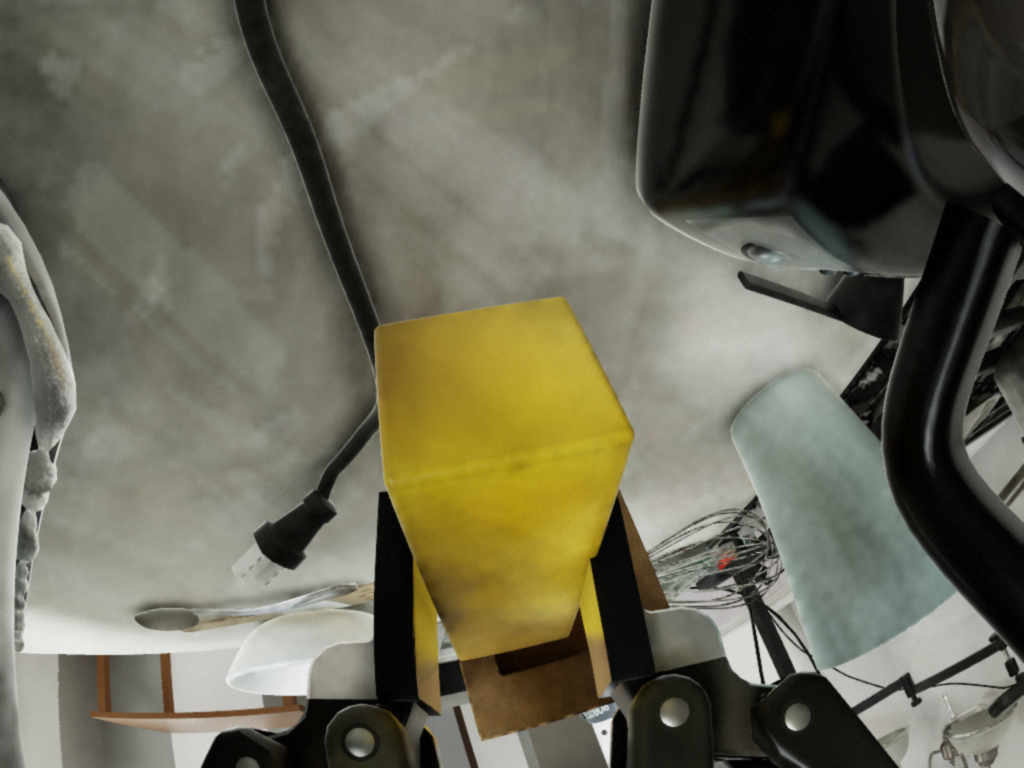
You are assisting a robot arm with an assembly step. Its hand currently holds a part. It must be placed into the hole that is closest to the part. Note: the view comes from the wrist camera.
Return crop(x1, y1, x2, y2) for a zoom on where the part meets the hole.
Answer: crop(180, 218, 730, 768)
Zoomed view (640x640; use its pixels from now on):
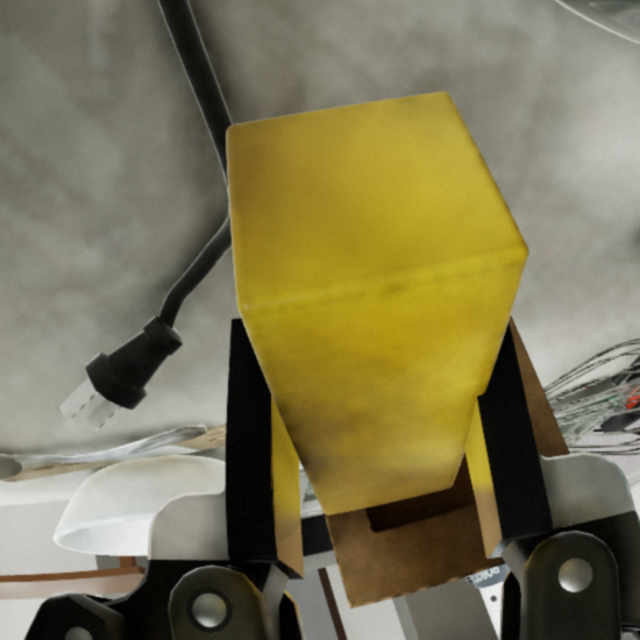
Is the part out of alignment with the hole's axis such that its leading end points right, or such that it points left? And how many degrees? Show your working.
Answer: Leading end at [375, 447]
50 mm back along its center line: [369, 336]
If it were straight, that would be at [364, 360]
The difference has a component of 3.7 px right
At about 6.9 px/mm, that's 3.7 / 6.9 = 0.5 mm
Its tail end leans asin(0.5 / 50) = 1° that way, so its leading end points left
Final answer: left, 1°
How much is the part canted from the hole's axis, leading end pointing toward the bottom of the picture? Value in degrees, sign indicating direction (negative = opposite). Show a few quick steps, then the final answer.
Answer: Leading end at [375, 447]
50 mm back along its center line: [369, 336]
If it were straight, that would be at [364, 360]
The difference has a component of 25.2 px toward the top of the picture
At about 6.23 px/mm, that's 25.2 / 6.23 = 4.0 mm
Its tail end leans asin(4.0 / 50) = 5° that way, so its leading end points toward the bottom of the picture
Final answer: 5
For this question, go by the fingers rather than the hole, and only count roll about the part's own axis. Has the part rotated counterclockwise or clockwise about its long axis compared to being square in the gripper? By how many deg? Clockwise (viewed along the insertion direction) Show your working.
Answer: Across its leading end, its midline runs from [312, 459] to [437, 433]
Square in the fingers, that would run from [312, 451] to [439, 441]
So it's rolled about 8° counterclockwise
Final answer: counterclockwise, 8°
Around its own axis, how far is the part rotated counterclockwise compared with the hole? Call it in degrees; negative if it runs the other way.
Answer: -2
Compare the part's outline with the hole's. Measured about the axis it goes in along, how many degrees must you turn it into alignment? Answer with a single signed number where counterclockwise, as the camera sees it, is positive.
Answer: +2 degrees
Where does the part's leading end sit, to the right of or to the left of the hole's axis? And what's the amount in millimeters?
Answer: left, 10.0 mm
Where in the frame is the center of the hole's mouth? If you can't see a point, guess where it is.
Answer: [420, 455]
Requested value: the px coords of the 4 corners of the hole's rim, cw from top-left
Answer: [338, 414], [462, 380], [504, 493], [372, 533]
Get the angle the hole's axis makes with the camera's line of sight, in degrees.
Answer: 14°
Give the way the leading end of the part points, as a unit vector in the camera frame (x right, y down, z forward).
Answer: [0.00, 0.69, 0.72]
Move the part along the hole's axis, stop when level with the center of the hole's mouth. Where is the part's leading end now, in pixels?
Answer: [376, 455]
